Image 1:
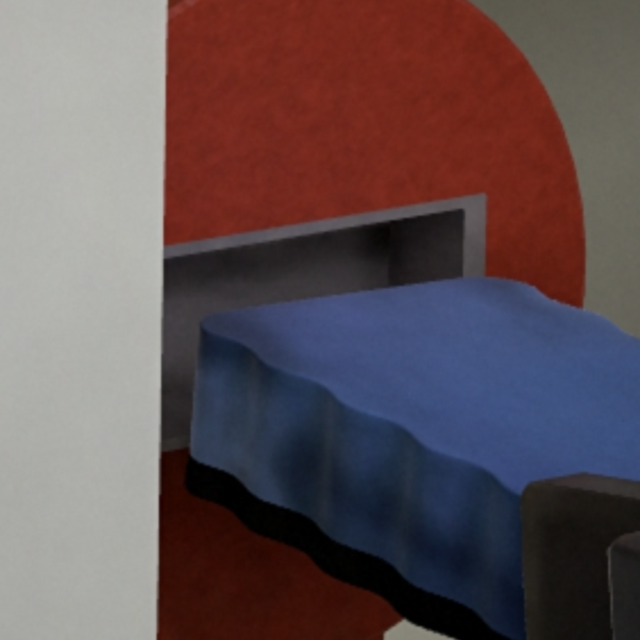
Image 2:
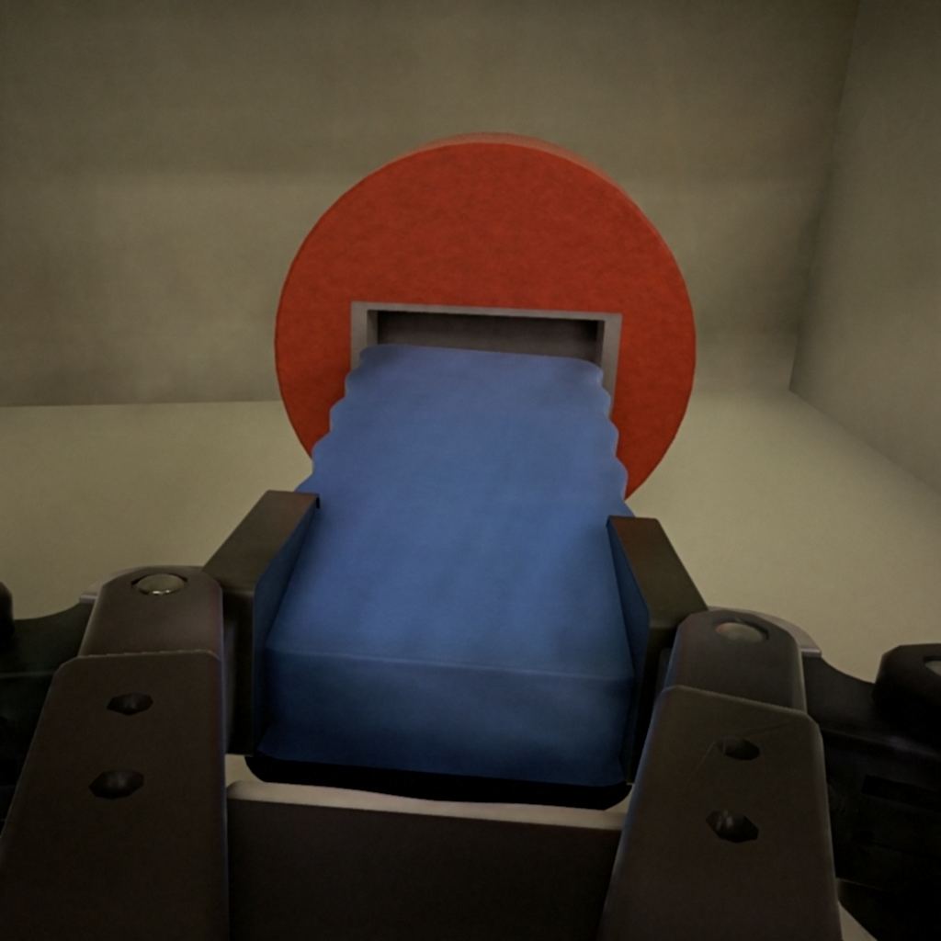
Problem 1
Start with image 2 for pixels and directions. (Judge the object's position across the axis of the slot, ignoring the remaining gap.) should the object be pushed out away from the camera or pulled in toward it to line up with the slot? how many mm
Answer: pulled in toward the camera, 4.2 mm

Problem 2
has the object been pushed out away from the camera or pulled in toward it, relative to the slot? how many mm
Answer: pushed out away from the camera, 4.2 mm

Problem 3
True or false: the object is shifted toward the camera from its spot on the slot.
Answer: False

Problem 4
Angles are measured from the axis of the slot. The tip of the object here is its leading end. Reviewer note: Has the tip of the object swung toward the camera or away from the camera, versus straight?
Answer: The tip has swung 3° toward the camera.

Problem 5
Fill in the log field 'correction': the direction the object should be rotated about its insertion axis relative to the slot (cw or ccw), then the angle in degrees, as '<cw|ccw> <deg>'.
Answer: ccw 2

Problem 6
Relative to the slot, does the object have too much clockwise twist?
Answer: Yes.

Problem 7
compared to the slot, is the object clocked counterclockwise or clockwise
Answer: clockwise
